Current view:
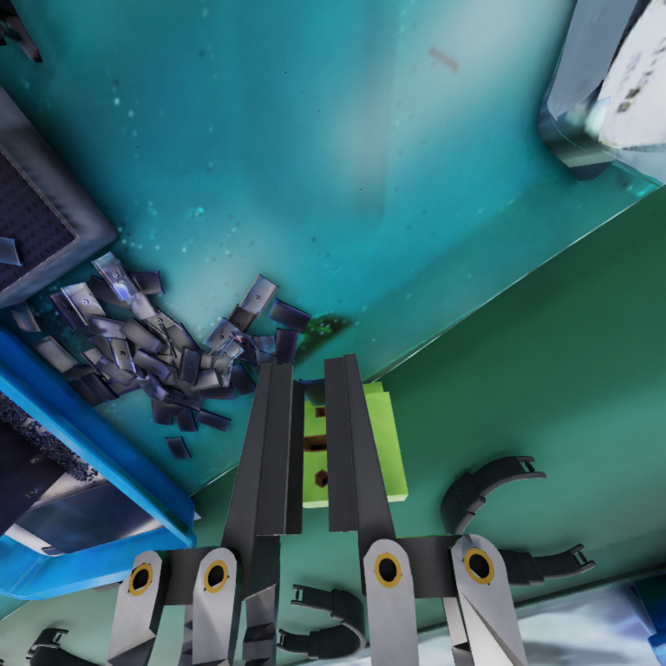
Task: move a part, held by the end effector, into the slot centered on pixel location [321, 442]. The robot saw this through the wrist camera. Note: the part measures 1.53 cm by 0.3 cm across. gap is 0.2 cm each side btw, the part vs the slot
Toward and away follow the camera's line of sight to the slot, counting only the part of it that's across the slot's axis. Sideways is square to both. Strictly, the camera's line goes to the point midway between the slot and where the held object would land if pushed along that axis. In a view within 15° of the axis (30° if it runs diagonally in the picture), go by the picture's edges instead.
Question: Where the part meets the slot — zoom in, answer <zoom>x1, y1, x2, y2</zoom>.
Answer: <zoom>270, 370, 380, 480</zoom>
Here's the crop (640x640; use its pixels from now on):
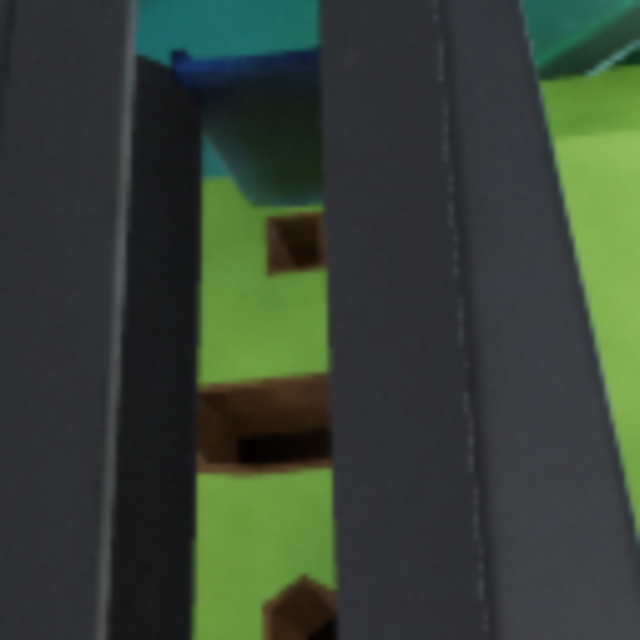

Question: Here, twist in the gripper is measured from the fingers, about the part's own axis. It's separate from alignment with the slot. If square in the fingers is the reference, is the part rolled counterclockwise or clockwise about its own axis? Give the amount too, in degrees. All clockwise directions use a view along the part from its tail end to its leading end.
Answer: 0 deg

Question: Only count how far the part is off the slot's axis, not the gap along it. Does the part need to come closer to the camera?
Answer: Yes.

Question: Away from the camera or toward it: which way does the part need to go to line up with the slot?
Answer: toward

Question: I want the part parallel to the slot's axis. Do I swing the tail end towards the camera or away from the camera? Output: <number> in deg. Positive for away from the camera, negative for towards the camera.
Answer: 0

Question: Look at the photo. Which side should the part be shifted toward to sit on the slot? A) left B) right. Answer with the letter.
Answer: A

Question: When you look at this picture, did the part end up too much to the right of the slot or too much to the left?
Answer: right

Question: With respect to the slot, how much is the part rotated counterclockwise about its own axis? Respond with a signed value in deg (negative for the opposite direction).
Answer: 0

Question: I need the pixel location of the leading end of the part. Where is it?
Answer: (332, 192)

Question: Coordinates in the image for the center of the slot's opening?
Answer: (299, 422)

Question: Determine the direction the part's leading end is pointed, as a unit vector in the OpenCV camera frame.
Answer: [0.15, 0.58, 0.80]

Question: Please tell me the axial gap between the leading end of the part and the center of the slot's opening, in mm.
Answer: 15 mm

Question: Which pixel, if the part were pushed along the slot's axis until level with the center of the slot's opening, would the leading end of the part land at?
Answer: (359, 249)

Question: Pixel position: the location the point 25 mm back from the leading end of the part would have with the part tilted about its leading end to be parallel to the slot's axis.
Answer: (274, 69)
